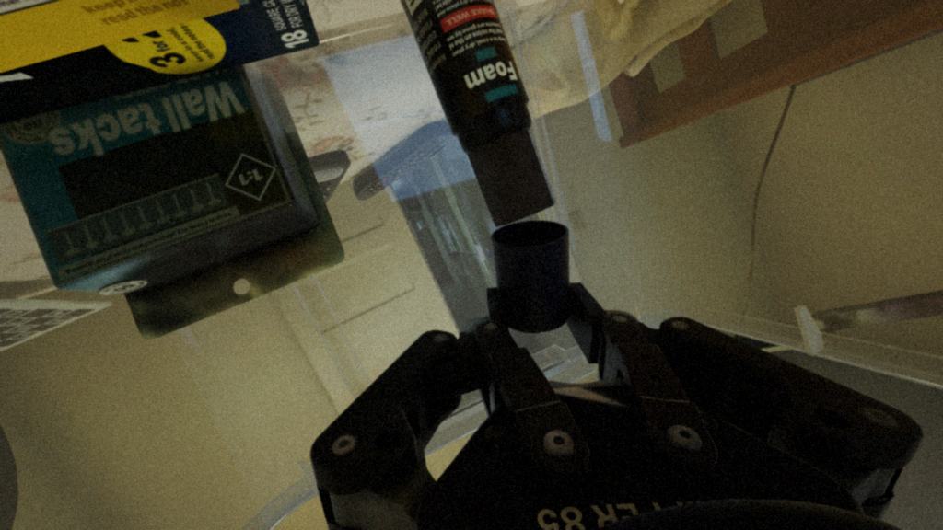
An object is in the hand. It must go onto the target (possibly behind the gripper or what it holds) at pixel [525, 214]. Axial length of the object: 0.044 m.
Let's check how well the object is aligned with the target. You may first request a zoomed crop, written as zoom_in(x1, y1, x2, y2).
zoom_in(440, 160, 610, 330)
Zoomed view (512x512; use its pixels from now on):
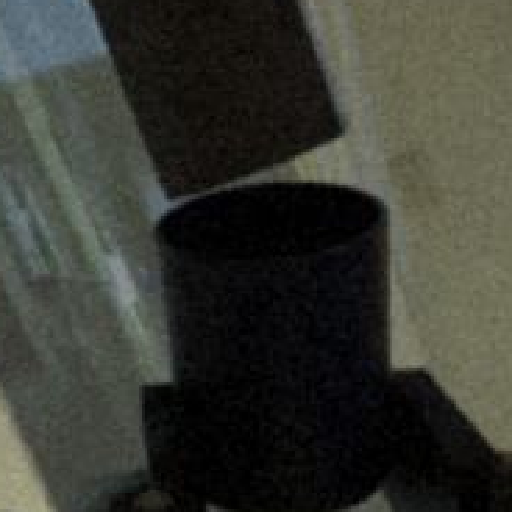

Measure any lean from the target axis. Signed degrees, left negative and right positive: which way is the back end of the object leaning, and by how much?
-15°

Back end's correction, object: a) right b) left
a

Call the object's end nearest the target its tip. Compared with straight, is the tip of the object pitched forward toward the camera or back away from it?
The tip is pitched forward toward the camera.
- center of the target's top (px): [259, 164]
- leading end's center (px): [267, 218]
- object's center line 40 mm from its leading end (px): [284, 446]
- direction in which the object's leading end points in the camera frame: [-0.14, -0.90, -0.41]
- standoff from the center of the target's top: 8.0 mm
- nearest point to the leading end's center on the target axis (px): [278, 214]
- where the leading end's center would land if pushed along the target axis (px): [248, 168]
